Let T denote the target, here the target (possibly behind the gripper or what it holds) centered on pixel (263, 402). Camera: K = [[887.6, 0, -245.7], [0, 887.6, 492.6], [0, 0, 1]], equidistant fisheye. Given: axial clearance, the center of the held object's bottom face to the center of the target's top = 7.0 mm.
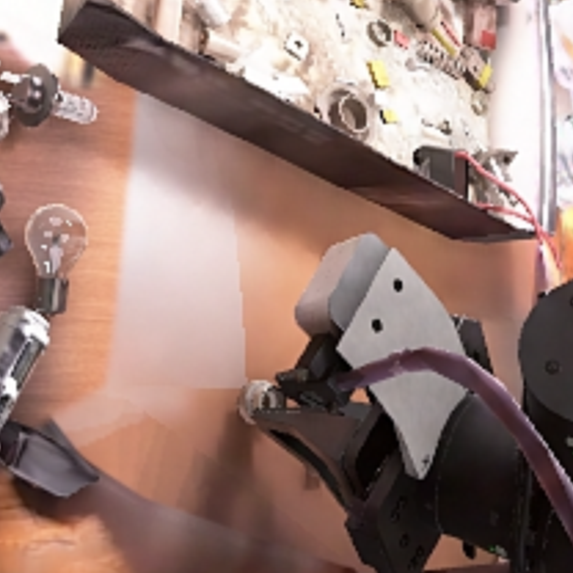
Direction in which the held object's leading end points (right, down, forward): [-0.04, -0.07, 1.00]
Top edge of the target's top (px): (262, 380)
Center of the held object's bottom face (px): (265, 404)
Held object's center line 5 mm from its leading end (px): (271, 403)
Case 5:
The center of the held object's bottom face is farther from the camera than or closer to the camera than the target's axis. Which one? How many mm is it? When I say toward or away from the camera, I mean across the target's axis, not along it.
Closer, 3.5 mm
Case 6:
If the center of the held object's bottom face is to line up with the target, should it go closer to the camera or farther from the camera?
Farther
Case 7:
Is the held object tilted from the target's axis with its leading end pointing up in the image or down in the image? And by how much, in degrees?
Can't tell exactly from this view: somewhere between 4° up and 29° down. I'd look again from closer, or from another side.
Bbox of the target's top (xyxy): [246, 380, 280, 424]
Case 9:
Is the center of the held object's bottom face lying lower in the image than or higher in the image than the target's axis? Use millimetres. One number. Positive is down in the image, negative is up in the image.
0.7
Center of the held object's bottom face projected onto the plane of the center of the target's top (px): (258, 404)
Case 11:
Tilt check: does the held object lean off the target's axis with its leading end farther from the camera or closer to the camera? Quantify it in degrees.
Hard to tell from this view: somewhere between 15° closer and 19° farther. I'd look again from closer, or from another side.
